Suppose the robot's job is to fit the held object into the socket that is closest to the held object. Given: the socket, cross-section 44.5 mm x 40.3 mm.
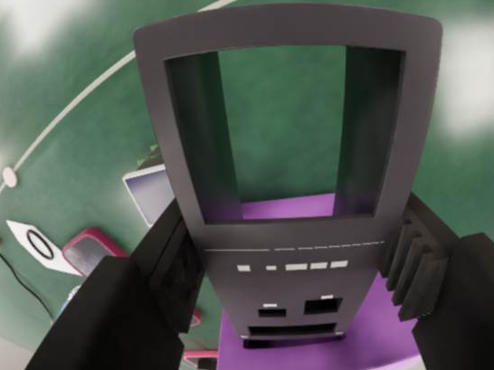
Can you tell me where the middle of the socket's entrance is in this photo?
(291, 299)
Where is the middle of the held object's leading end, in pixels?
(290, 291)
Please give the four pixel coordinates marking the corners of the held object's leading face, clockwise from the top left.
(246, 252), (329, 249), (344, 335), (239, 339)
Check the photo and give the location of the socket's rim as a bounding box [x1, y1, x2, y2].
[243, 256, 346, 349]
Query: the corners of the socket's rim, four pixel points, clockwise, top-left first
(247, 265), (327, 256), (346, 338), (243, 349)
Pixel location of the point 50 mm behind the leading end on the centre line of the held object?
(290, 200)
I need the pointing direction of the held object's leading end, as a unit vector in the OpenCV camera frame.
[0.07, 0.80, 0.59]
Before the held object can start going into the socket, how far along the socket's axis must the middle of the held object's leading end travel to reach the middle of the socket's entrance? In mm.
6.1 mm
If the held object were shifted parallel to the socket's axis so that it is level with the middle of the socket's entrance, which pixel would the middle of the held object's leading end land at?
(290, 298)
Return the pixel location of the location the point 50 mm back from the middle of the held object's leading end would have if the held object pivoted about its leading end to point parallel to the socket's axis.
(279, 193)
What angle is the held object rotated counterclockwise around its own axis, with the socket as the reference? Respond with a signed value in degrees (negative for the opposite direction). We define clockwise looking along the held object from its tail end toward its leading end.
-2
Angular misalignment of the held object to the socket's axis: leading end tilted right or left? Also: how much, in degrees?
Left, 3 deg
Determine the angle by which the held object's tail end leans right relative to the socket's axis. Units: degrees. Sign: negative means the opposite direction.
3
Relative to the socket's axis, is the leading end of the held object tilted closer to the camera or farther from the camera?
Farther
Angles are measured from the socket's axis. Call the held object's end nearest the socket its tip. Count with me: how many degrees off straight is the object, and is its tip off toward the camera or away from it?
4 degrees, away from the camera.
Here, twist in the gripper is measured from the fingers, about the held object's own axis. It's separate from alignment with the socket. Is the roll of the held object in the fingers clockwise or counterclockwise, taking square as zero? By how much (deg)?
Clockwise, 1 deg
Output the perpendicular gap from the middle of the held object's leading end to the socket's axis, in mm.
0.5 mm
